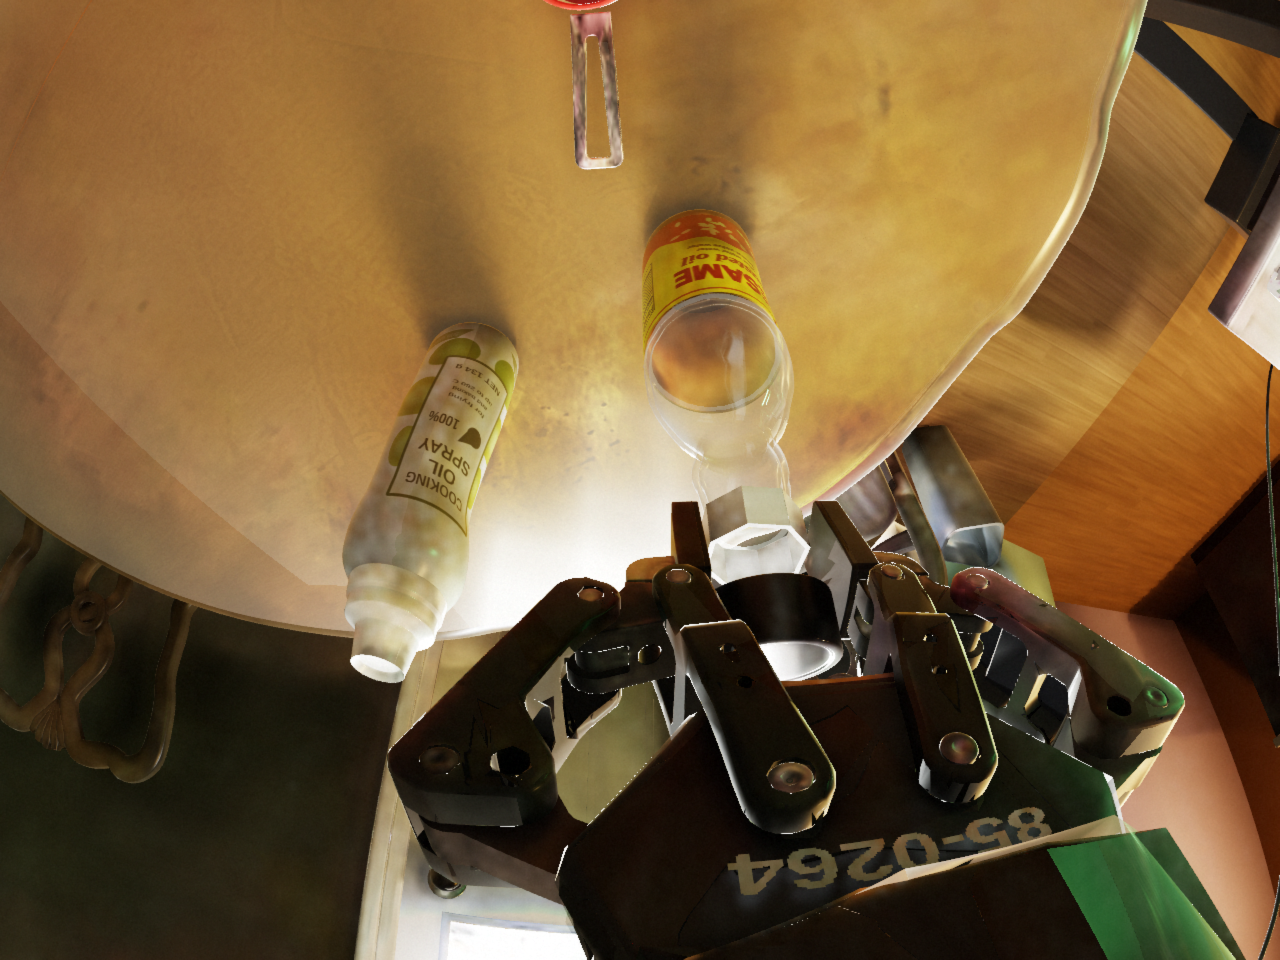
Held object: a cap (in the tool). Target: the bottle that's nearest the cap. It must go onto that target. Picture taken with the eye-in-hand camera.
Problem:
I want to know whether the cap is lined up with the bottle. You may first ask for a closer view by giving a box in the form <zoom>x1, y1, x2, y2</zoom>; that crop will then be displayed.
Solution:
<zoom>620, 510, 880, 770</zoom>
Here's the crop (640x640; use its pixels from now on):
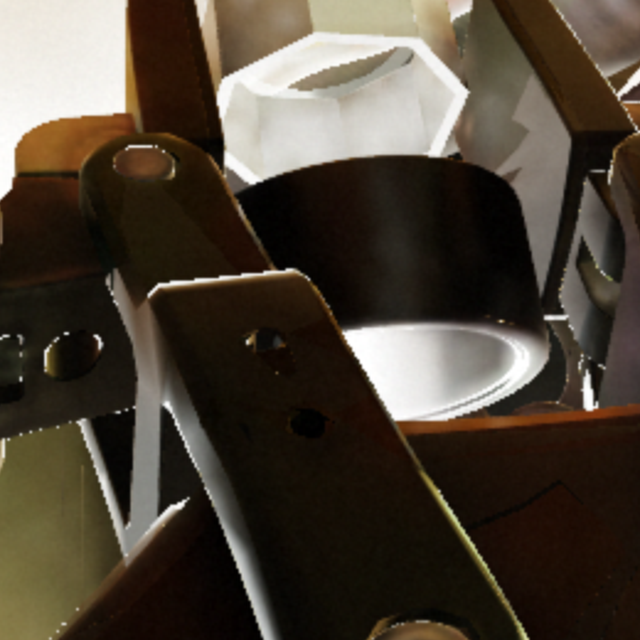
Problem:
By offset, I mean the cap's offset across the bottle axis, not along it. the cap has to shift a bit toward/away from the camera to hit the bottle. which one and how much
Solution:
away, 3.5 mm
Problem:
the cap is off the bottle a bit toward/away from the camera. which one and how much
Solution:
toward, 3.5 mm
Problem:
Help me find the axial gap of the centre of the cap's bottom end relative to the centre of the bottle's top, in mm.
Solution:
17.4
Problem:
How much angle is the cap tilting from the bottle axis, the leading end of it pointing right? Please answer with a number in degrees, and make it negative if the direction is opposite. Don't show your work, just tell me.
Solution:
1
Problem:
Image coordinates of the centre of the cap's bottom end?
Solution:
(353, 230)
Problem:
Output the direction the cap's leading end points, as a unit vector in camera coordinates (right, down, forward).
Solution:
[-0.02, -0.80, 0.59]
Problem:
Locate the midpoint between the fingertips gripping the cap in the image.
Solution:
(322, 61)
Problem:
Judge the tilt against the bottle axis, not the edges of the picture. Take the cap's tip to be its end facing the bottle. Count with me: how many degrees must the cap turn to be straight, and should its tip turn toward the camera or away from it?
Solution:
9 degrees, away from the camera.
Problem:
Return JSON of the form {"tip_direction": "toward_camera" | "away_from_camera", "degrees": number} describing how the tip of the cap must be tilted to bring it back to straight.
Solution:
{"tip_direction": "away_from_camera", "degrees": 9}
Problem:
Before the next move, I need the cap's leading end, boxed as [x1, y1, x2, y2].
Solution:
[183, 148, 518, 297]
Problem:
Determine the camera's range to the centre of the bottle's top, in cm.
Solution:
17.0 cm
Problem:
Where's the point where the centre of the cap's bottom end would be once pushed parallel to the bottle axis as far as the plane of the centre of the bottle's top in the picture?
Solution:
(332, 99)
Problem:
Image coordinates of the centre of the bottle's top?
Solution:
(336, 118)
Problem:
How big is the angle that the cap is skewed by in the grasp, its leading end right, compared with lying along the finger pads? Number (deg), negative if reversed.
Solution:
-1
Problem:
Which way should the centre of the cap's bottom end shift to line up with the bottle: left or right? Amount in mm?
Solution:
0.1 mm right
